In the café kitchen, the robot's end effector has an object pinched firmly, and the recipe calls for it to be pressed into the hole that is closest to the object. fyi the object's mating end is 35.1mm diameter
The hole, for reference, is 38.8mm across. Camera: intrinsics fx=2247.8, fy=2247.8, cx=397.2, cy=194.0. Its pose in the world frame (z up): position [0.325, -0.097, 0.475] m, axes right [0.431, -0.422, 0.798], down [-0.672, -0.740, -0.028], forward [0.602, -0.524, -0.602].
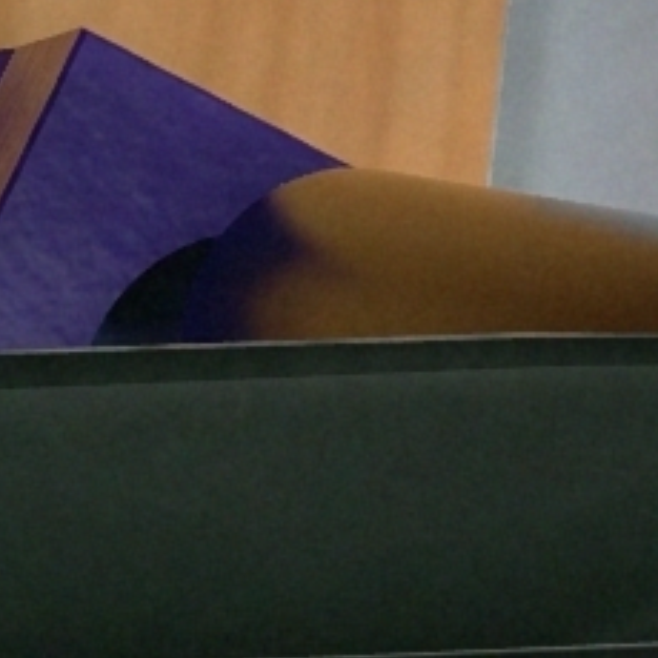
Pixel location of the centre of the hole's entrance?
(252, 409)
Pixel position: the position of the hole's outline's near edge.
(82, 370)
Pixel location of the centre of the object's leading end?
(349, 342)
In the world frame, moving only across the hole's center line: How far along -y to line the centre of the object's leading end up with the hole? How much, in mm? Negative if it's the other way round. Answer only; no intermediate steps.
5
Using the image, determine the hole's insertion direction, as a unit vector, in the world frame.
[0.41, -0.34, -0.85]
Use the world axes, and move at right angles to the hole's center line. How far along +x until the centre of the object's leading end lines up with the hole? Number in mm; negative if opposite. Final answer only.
-8
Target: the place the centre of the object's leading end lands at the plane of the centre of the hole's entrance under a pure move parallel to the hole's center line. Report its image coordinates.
(278, 329)
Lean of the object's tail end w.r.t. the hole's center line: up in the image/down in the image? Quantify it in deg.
4.1° down
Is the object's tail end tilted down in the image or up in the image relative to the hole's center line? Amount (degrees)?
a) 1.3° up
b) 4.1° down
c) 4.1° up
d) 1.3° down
b
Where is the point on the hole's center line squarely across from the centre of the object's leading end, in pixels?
(322, 430)
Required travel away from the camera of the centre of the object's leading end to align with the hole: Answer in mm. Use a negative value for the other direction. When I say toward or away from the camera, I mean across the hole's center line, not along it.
-1
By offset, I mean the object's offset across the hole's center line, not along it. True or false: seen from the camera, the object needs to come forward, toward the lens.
True
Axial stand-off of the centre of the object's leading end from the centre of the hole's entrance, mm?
23 mm
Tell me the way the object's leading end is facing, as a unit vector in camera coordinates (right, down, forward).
[-0.33, -0.06, 0.94]
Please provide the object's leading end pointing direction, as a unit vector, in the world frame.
[0.47, -0.31, -0.83]
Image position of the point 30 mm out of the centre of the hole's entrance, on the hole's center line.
(344, 437)
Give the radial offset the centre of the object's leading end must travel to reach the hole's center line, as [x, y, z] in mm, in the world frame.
[-7.6, -4.7, -1.8]
